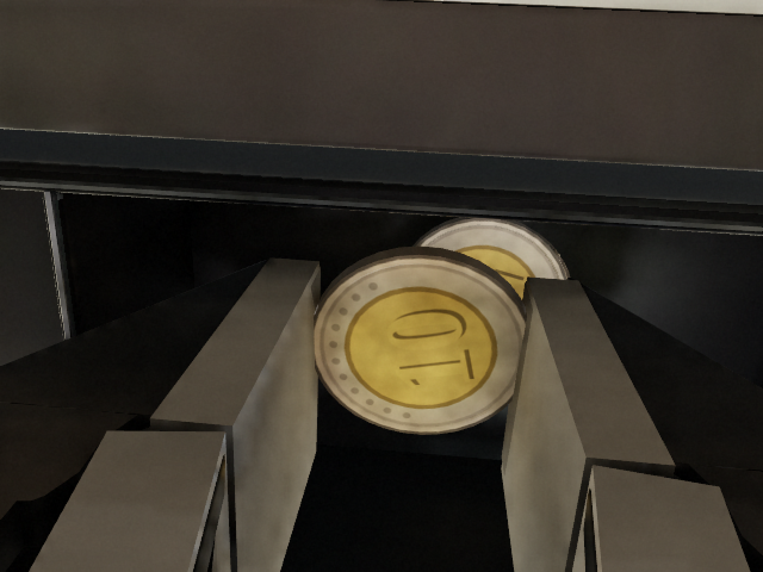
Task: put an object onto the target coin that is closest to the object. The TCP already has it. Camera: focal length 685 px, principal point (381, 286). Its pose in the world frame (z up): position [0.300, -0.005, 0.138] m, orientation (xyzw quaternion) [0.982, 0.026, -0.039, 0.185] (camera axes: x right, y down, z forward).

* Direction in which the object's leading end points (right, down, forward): [0.09, -0.53, 0.84]
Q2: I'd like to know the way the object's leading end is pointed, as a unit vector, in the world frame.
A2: [0.00, 0.19, -0.98]
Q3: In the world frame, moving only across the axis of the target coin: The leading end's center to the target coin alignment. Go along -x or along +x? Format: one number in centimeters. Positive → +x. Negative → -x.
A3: 0.9
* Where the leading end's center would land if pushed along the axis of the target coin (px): (425, 277)
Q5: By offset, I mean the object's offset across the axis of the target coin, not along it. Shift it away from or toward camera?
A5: Away
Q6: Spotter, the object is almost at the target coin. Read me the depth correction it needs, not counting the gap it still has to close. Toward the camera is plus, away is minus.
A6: -4 mm
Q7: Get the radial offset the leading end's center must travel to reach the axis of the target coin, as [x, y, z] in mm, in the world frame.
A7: [8.6, -3.4, 0.0]
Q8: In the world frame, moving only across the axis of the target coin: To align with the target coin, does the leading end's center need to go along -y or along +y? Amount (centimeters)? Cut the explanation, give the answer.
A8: 0.3 cm -y
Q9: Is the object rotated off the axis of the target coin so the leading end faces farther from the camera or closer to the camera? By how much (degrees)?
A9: 11 degrees closer
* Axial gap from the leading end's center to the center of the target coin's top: 2.3 cm
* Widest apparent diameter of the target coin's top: 176 px
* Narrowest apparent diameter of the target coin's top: 159 px
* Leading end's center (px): (420, 342)
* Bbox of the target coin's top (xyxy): [393, 218, 568, 378]
